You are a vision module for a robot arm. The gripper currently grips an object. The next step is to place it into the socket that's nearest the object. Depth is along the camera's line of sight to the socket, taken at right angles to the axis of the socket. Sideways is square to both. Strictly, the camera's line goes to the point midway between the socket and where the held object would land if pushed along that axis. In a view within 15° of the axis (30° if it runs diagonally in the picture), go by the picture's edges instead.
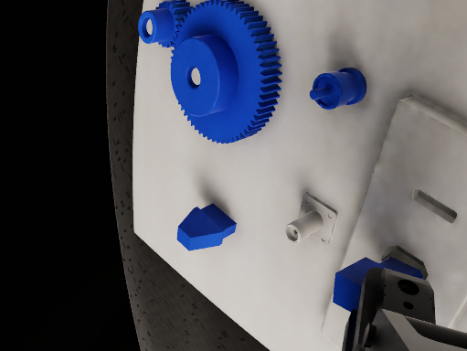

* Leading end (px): (403, 272)
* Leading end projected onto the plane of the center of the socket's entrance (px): (405, 270)
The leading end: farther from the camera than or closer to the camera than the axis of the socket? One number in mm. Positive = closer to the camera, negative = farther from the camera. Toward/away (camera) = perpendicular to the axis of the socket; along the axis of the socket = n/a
-2.1
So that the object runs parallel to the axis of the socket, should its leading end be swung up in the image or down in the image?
Up
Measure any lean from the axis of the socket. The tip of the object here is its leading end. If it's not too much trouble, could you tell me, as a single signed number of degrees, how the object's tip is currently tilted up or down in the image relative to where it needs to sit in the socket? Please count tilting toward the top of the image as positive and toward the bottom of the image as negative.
-7°
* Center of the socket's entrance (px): (405, 264)
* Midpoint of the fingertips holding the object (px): (387, 317)
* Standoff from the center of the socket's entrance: 1.5 mm
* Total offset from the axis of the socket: 2.8 mm
